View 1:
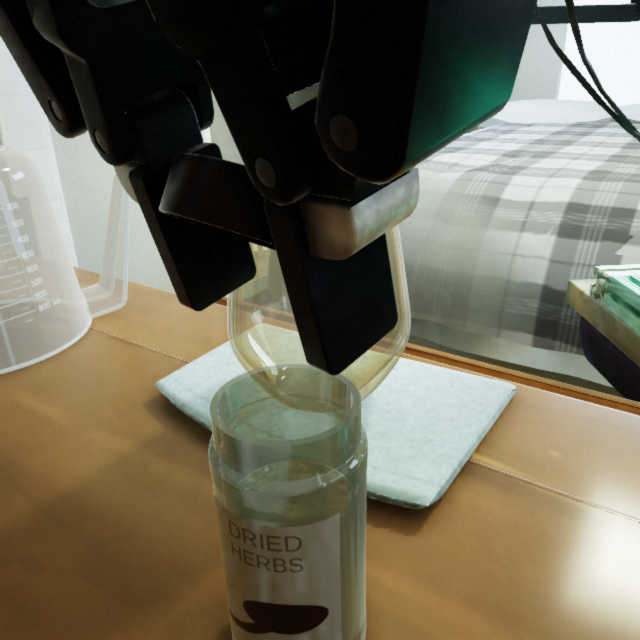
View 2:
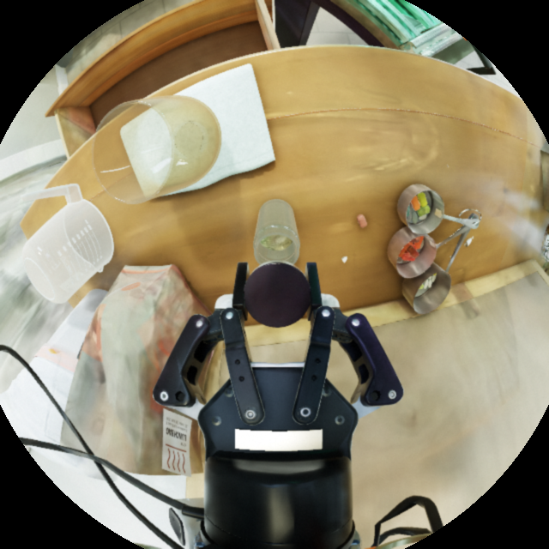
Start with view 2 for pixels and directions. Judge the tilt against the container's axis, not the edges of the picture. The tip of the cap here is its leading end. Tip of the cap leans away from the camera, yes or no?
Yes
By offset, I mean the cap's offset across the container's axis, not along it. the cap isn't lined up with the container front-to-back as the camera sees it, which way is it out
back, away from the camera
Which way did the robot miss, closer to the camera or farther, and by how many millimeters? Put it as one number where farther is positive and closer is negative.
+5 mm
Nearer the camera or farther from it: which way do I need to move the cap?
Nearer the camera.
